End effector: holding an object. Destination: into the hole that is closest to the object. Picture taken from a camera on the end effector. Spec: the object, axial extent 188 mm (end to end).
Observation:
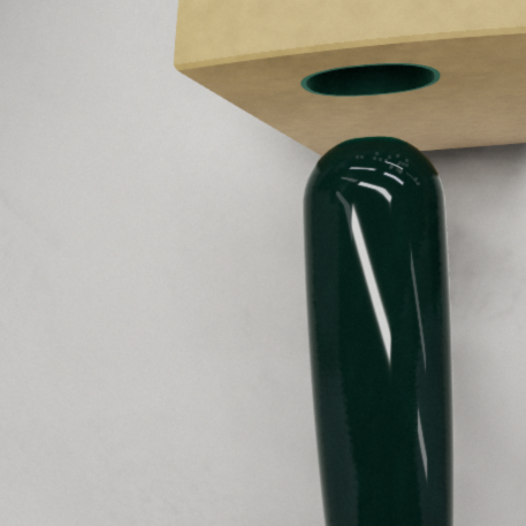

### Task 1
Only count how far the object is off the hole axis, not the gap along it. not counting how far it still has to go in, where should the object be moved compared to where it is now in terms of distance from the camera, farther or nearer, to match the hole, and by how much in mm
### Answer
farther, 6 mm
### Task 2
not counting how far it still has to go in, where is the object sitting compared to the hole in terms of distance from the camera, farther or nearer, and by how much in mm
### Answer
nearer, 6 mm
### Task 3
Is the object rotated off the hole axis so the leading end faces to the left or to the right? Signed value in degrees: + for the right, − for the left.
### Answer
+1
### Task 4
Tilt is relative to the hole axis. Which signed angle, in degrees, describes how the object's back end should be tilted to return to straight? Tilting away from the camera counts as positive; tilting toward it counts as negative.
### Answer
+6°
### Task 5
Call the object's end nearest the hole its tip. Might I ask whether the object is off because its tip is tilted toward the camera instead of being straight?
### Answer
No
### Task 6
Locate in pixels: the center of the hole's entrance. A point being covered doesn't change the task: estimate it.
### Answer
(370,81)
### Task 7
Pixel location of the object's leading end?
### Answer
(371,140)
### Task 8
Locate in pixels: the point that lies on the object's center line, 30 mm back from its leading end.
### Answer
(384,433)
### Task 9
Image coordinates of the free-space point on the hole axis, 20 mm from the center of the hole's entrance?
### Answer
(380,253)
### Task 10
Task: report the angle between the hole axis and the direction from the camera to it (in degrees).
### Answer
73 degrees
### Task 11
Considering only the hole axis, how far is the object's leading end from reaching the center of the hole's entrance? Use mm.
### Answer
8 mm
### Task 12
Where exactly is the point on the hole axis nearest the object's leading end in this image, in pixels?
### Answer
(374,149)
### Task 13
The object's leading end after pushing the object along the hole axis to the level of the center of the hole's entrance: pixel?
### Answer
(367,65)
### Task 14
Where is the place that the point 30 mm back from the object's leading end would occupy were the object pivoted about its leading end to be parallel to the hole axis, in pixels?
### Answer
(387,423)
